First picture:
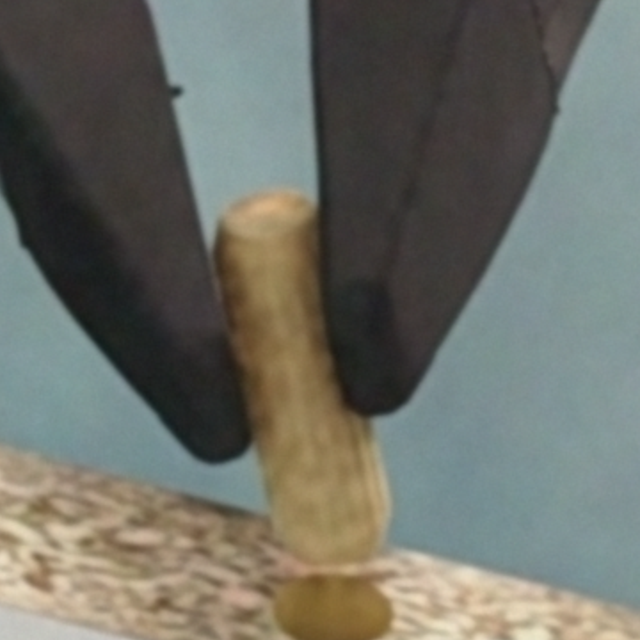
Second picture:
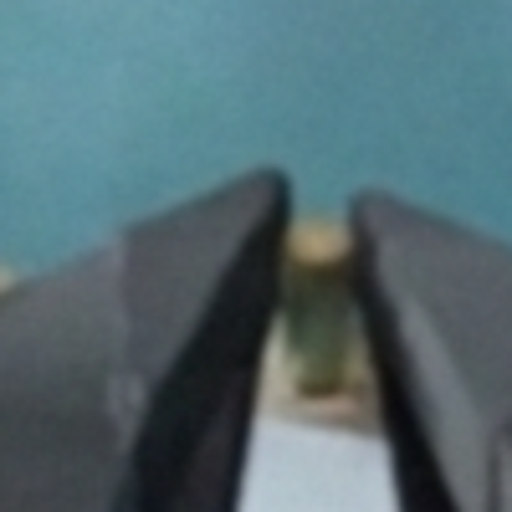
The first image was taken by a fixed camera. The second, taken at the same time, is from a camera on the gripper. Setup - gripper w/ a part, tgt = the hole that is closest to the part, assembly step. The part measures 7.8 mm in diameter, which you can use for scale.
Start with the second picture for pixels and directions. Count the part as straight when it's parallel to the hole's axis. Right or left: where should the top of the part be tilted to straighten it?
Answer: left
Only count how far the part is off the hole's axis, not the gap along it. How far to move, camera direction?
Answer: 1.7 mm away from the camera.
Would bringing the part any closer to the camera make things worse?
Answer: Yes
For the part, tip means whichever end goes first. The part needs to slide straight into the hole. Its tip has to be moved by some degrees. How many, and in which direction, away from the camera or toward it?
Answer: 14 degrees, toward the camera.
